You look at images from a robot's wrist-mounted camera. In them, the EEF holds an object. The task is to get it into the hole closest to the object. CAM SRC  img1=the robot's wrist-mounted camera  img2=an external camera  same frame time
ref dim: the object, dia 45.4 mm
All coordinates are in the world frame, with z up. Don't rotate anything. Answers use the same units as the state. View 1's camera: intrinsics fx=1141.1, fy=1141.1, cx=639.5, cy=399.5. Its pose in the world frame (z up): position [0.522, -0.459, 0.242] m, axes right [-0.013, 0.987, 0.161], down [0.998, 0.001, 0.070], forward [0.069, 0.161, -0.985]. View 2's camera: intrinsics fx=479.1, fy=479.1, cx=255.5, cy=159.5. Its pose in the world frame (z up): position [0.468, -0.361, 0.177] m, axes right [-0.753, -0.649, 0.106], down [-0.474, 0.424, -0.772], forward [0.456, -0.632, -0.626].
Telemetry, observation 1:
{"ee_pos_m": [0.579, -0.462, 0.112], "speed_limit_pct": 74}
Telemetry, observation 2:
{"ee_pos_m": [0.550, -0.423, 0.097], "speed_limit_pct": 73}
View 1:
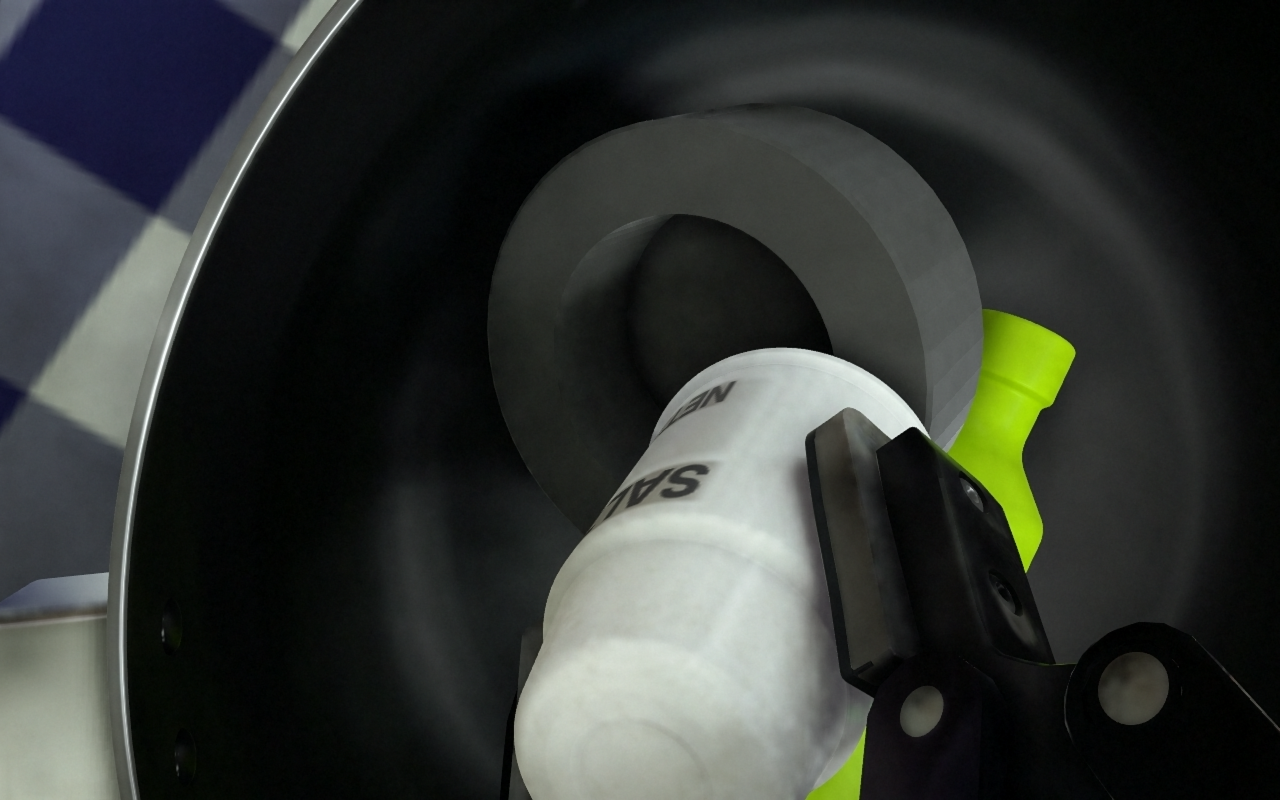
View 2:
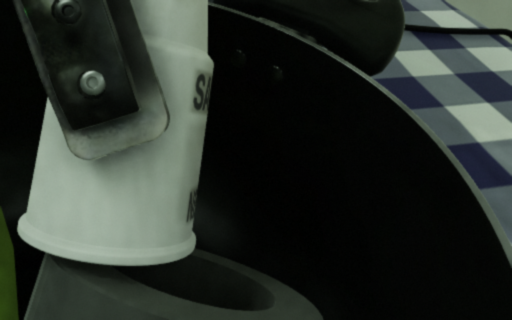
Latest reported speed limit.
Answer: 73%

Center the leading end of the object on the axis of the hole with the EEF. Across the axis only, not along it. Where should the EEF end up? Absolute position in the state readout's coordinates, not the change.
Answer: [0.534, -0.440, 0.088]
